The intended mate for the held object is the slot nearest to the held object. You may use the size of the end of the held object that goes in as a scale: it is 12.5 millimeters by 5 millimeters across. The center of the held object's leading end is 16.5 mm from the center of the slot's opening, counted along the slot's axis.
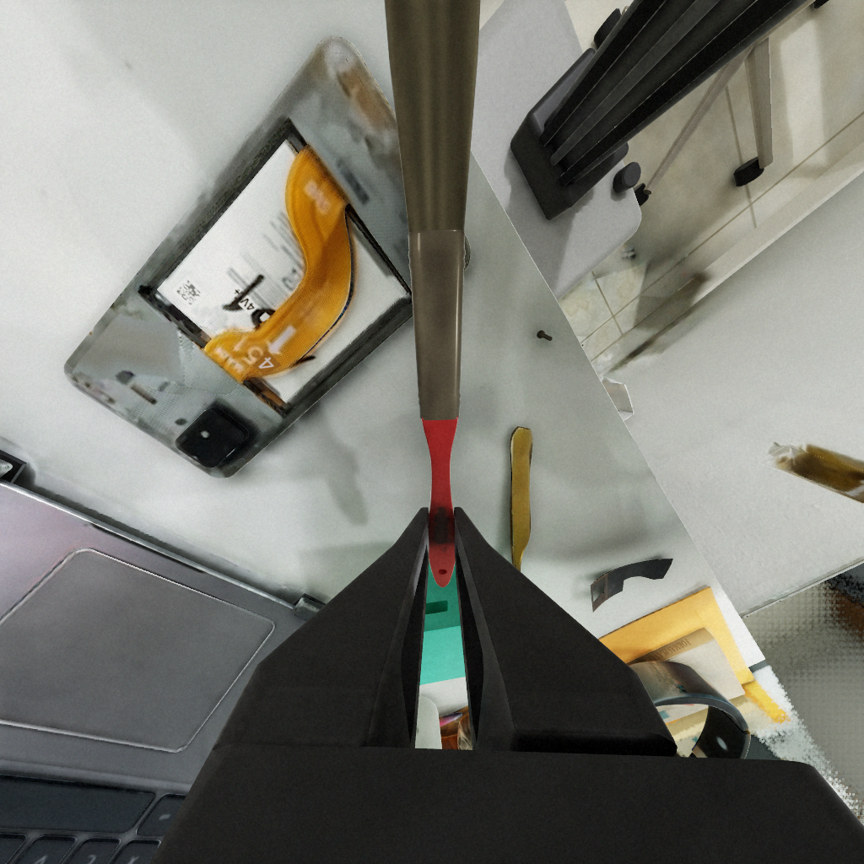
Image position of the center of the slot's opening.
[436, 607]
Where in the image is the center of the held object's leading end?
[442, 583]
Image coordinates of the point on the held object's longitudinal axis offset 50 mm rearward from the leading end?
[441, 516]
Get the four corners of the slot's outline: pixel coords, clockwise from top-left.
[423, 603], [447, 600], [449, 610], [424, 614]
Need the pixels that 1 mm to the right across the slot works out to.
1.9
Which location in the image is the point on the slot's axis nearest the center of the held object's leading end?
[435, 586]
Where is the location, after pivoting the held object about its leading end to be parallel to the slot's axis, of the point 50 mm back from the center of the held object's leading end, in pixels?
[441, 504]
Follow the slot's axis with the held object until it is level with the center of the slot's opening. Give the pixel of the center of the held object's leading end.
[442, 603]
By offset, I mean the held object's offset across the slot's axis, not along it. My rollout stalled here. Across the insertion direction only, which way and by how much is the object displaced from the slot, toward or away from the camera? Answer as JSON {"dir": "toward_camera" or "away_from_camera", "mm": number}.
{"dir": "away_from_camera", "mm": 1.7}
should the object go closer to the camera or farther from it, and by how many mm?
closer to the camera, 1.7 mm
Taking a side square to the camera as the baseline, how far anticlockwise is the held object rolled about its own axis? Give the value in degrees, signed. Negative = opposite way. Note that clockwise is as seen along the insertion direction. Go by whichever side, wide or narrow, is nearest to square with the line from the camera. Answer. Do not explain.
1
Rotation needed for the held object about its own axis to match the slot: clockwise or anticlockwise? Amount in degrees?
Anticlockwise, 8°
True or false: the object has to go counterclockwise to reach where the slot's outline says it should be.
True.
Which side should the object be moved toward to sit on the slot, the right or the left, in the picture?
left
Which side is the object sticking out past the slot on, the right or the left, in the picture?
right
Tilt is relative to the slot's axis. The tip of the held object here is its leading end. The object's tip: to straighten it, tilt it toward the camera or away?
Toward, by 8°.
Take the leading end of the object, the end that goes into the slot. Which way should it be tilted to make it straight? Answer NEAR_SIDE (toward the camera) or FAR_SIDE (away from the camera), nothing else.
NEAR_SIDE
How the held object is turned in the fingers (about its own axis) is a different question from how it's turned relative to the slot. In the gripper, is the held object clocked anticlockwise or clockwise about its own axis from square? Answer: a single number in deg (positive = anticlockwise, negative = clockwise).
2
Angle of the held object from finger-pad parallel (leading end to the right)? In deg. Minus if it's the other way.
0
